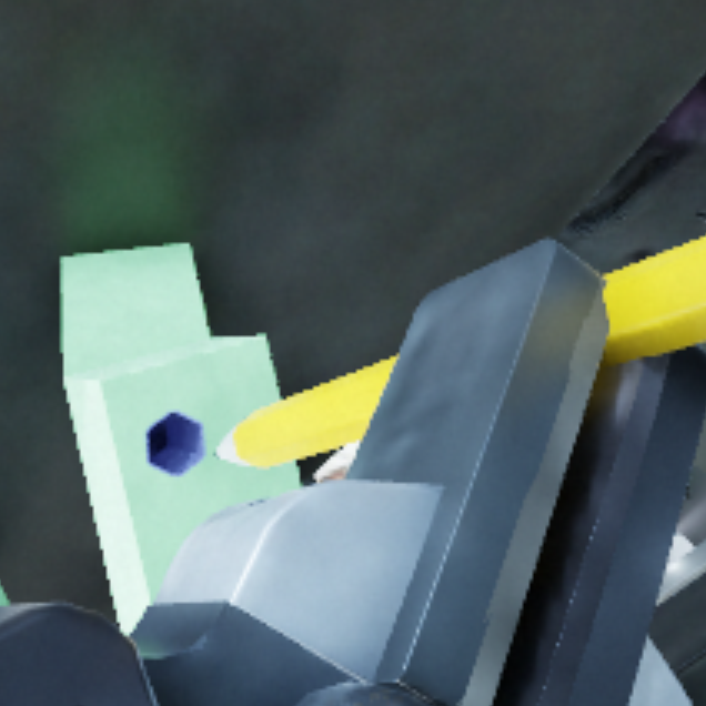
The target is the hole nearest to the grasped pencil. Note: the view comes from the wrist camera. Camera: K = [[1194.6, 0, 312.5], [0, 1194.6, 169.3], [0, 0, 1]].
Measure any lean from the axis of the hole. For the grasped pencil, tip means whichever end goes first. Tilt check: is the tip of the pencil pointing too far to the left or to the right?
left
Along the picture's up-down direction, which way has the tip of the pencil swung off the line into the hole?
Downward
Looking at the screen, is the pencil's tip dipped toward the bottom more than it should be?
Yes
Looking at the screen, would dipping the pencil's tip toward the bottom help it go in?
No
